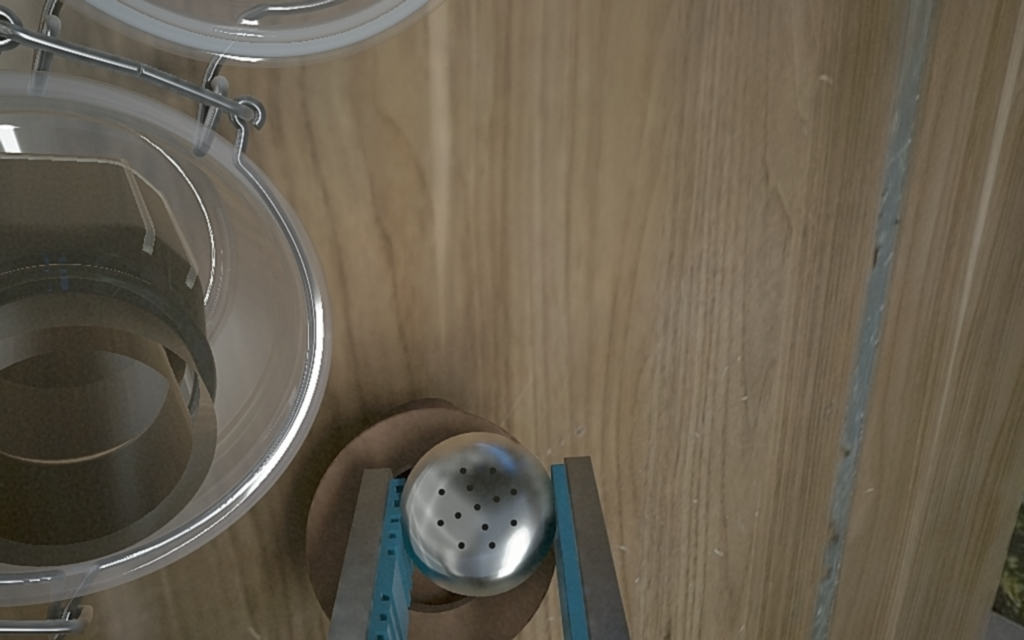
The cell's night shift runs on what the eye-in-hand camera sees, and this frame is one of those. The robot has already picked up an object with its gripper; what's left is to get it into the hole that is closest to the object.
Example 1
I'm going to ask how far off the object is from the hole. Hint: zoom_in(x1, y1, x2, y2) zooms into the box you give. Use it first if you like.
zoom_in(280, 220, 700, 640)
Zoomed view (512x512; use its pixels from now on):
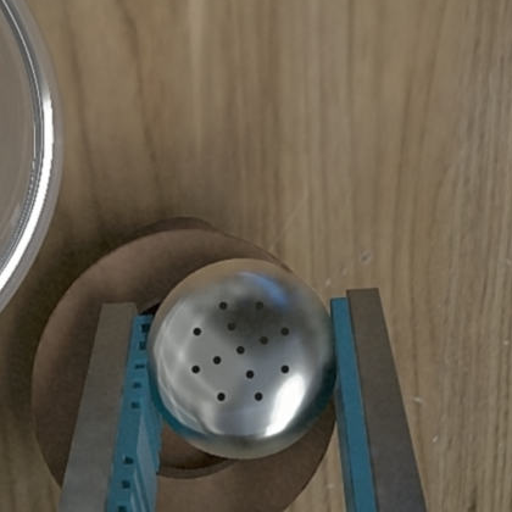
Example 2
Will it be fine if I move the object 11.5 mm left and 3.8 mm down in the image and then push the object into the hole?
No. Tilt the object's rear end 2 degrees right and 8 degrees down in the image, pivoting on its leading end. Then make that move, and slide it straight in.
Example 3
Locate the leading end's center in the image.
[245, 363]
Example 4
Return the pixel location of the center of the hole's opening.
[186, 383]
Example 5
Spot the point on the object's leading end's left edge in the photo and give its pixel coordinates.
[156, 364]
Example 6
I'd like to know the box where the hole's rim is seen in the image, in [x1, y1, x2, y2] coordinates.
[96, 292, 275, 478]
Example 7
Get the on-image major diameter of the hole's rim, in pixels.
188 px
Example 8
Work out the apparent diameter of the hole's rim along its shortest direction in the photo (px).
178 px
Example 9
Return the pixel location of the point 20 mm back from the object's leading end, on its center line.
[240, 350]
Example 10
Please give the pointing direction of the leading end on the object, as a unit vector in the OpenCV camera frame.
[0.00, 0.38, 0.93]
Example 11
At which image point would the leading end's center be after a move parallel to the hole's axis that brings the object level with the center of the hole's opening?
[245, 363]
